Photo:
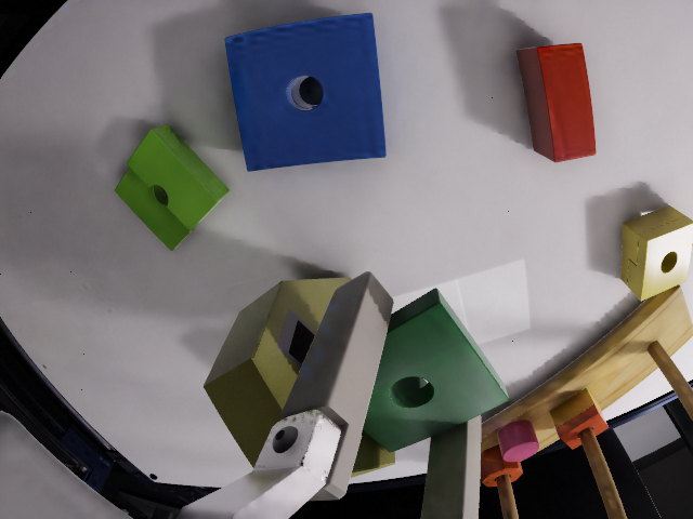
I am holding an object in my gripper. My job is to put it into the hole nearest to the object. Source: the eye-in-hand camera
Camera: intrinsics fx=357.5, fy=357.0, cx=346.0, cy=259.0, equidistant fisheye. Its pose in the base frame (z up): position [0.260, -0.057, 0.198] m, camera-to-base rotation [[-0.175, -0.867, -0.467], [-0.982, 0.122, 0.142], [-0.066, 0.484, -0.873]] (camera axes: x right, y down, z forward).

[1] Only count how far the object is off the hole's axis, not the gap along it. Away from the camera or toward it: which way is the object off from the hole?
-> toward
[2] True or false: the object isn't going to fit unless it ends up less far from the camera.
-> False
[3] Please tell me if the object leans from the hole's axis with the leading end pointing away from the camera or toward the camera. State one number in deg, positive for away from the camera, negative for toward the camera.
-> -1
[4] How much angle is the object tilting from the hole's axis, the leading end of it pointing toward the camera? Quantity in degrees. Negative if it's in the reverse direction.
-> 1
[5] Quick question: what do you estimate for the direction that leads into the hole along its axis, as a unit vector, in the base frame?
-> [-0.49, 0.87, 0.00]
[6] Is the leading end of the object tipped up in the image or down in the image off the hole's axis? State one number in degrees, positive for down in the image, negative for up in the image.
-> 0
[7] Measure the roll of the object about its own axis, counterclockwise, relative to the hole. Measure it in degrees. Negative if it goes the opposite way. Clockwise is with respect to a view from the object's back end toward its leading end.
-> -5
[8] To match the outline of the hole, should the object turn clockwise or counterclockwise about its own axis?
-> Counterclockwise
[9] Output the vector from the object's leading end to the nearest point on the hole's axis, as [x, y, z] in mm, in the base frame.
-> [7.0, 3.9, -11.7]
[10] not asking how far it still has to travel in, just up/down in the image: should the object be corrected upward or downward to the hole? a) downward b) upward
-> b
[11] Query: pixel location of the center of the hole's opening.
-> (339,376)
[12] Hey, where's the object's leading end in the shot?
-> (352,403)
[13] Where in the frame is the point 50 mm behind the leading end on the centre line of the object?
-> (453,353)
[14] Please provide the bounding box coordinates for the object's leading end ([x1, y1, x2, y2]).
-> [303, 345, 390, 453]
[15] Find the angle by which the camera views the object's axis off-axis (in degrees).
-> 60°
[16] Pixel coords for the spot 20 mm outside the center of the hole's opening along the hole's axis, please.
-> (375,358)
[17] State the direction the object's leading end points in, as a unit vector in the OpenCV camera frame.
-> [-0.78, 0.53, 0.33]
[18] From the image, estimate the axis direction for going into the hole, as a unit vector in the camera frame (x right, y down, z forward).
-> [-0.77, 0.53, 0.35]
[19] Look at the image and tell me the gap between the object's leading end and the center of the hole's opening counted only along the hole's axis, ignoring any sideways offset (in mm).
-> 1.9 mm
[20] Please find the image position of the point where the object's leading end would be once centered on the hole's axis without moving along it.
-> (343,374)
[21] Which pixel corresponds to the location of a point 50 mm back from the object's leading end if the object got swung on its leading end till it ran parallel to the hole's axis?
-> (453,354)
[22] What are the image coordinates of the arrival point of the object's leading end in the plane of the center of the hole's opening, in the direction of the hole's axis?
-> (349,404)
